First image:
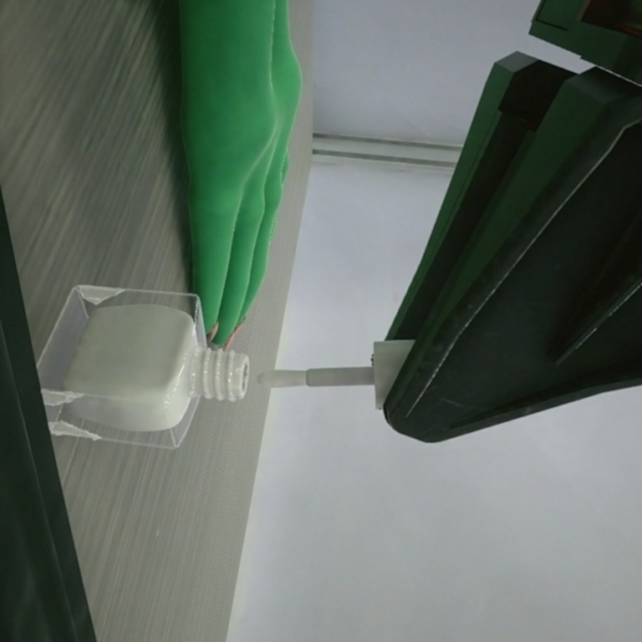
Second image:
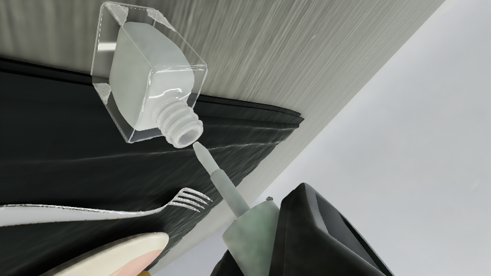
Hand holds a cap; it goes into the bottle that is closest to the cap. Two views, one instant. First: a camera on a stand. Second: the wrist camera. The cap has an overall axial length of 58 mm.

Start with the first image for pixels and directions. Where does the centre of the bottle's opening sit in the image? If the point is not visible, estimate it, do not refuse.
(245, 377)
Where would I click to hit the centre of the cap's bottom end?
(257, 379)
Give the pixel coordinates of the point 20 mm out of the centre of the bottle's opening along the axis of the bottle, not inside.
(330, 386)
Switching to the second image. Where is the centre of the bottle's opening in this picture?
(189, 137)
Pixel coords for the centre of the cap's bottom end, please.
(195, 144)
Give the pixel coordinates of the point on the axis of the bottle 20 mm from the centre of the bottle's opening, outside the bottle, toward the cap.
(228, 190)
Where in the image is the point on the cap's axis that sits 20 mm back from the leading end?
(232, 197)
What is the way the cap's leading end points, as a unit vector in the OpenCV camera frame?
[-0.57, -0.69, 0.44]
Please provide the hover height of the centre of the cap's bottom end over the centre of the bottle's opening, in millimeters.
3 mm
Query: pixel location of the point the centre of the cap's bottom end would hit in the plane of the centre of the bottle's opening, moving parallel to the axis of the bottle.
(190, 137)
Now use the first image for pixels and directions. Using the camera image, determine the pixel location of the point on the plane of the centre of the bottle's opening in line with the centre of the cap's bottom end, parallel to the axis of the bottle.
(245, 378)
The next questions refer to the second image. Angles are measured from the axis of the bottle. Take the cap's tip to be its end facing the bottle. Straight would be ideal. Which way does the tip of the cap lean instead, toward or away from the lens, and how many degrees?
Away from the lens, 8°
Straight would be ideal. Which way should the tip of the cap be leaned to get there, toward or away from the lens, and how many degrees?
Toward the lens, 8°
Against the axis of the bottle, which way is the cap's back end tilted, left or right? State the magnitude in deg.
left, 1°
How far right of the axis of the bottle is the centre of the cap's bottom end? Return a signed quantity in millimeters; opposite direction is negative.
0
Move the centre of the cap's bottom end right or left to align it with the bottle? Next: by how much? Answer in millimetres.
0 mm
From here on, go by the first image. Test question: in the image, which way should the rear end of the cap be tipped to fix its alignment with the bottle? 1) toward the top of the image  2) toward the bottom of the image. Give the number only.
2
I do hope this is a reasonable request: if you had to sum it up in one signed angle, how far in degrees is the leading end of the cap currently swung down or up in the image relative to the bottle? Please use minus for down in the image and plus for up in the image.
-8°
